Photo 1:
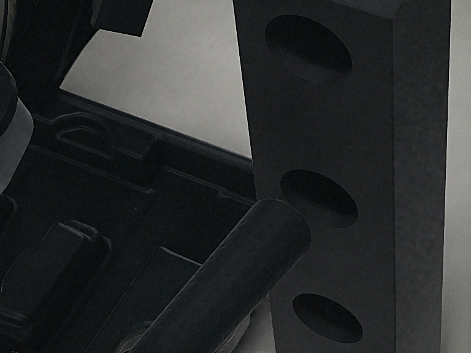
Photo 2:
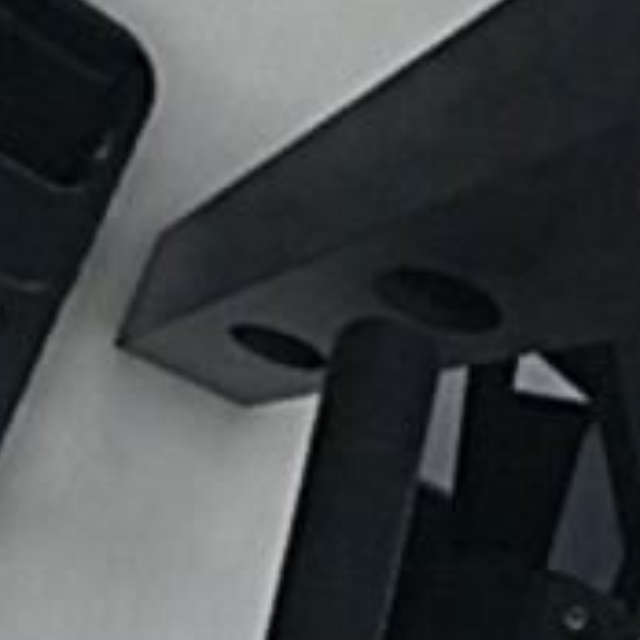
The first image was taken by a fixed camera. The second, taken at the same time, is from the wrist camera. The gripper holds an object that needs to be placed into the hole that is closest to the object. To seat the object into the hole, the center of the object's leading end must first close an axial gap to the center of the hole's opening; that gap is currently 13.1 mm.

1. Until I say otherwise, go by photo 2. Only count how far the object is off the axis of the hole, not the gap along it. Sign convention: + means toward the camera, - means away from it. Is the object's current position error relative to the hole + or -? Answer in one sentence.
The error is +.
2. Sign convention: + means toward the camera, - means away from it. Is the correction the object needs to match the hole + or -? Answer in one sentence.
The correction is -.
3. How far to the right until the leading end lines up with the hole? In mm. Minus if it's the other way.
6.3
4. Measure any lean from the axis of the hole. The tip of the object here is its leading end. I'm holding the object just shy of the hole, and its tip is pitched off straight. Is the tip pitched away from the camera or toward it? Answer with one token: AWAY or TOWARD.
AWAY
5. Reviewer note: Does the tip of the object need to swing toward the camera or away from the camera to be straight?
The tip needs to swing 14° toward the camera.
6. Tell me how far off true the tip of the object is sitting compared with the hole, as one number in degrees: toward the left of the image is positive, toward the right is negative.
5°
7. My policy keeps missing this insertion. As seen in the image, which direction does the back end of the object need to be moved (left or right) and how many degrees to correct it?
Left, 5 degrees
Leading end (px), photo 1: (282, 225)
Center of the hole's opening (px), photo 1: (319, 199)
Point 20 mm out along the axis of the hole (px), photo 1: (291, 246)
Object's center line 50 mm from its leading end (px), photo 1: (200, 318)
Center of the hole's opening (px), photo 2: (436, 301)
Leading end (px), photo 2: (389, 346)
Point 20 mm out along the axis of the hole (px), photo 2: (408, 390)
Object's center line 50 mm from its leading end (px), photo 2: (336, 579)
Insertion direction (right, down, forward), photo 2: [0.29, -0.92, 0.24]
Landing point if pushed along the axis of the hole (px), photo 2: (408, 288)
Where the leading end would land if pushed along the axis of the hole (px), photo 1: (301, 195)
